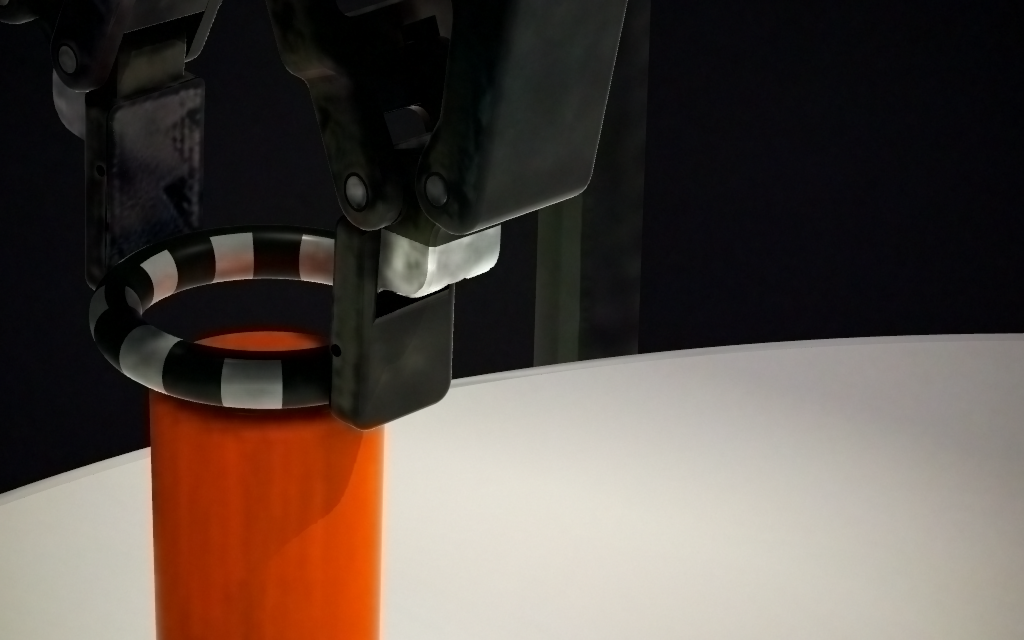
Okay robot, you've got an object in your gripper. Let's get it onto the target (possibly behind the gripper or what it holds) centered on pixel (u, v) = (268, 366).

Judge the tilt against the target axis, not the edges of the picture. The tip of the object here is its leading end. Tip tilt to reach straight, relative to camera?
4° toward the camera.
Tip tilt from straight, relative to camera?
4° away from the camera.
